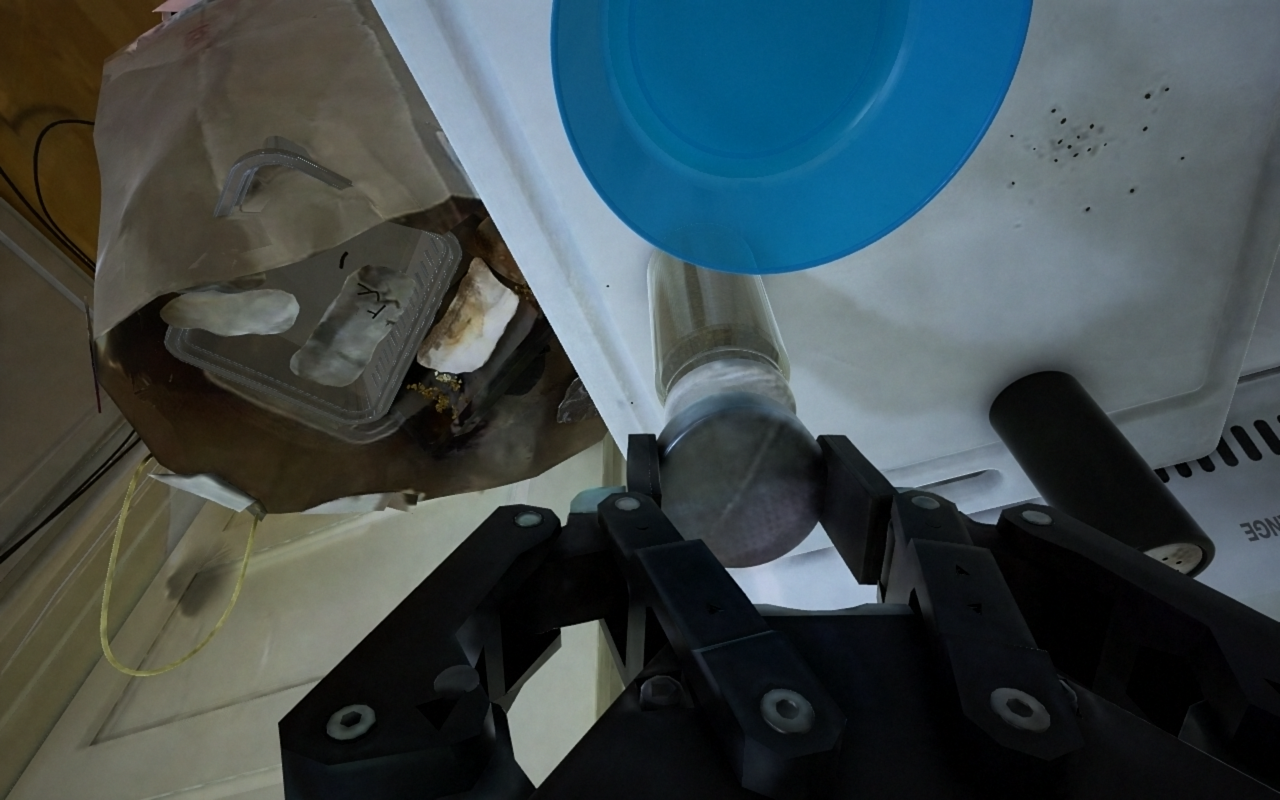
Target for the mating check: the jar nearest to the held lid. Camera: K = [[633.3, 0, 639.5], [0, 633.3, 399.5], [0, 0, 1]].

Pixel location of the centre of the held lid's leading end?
[731, 469]
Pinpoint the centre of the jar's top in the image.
[730, 422]
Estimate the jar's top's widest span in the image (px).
133 px
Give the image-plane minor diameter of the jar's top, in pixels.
96 px
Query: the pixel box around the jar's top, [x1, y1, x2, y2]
[665, 370, 797, 468]
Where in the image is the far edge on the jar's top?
[739, 467]
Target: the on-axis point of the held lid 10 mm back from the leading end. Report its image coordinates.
[738, 485]
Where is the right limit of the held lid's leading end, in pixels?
[813, 451]
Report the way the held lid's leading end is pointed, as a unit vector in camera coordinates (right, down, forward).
[-0.03, -0.31, 0.95]
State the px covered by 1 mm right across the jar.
3.5
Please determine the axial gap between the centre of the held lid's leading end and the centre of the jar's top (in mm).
18.0 mm
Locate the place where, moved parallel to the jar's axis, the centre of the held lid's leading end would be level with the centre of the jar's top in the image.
[723, 423]
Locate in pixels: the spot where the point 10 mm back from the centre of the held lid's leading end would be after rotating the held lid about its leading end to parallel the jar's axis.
[737, 497]
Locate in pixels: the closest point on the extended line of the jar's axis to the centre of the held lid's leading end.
[739, 467]
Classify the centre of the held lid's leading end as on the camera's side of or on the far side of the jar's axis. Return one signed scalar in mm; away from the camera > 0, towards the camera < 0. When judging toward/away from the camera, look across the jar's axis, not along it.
0.1
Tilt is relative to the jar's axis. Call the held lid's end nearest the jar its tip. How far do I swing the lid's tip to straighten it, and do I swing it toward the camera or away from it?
21°, toward the camera
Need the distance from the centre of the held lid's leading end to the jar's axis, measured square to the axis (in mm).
2.2 mm
